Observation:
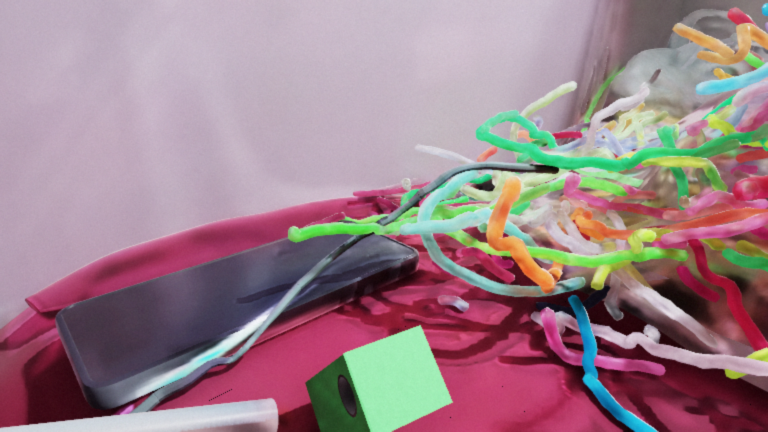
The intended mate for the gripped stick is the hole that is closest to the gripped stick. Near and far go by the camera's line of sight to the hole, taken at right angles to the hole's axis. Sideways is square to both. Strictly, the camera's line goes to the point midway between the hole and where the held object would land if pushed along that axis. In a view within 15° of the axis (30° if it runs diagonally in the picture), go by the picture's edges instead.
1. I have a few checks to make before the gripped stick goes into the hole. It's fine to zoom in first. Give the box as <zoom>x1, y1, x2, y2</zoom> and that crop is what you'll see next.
<zoom>90, 162, 360, 432</zoom>
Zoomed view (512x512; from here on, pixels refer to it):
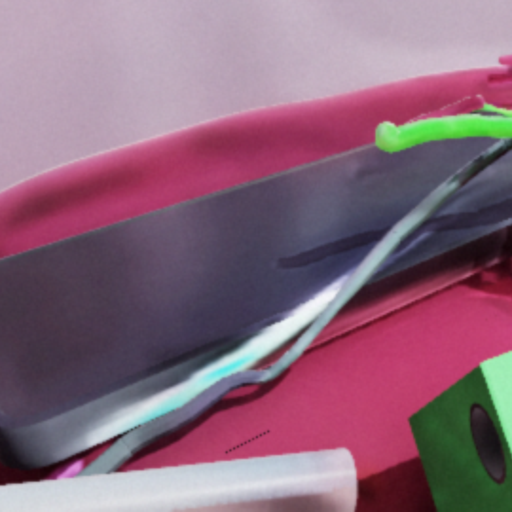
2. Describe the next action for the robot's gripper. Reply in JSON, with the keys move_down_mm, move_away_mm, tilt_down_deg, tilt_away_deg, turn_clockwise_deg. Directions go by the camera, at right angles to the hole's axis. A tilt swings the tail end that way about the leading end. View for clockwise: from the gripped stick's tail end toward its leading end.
{"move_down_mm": 2.1, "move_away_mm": -2.3, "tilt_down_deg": 13, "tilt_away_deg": 11, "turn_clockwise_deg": 0}
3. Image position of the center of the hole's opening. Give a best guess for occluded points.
[487, 443]
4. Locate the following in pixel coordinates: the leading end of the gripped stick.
[344, 485]
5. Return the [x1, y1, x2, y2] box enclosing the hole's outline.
[471, 407, 503, 479]
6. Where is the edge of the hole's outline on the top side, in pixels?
[475, 408]
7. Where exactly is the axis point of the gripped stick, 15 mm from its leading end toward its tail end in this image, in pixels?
[237, 499]
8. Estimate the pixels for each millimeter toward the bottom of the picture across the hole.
6.9
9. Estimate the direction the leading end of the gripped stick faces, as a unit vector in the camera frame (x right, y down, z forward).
[0.84, 0.10, 0.53]
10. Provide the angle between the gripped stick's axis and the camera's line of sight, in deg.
70 degrees
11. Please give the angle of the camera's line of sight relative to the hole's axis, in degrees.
72 degrees
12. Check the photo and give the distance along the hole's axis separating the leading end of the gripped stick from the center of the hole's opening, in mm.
21.3 mm
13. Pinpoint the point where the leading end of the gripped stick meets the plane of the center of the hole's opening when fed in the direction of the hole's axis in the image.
[478, 431]
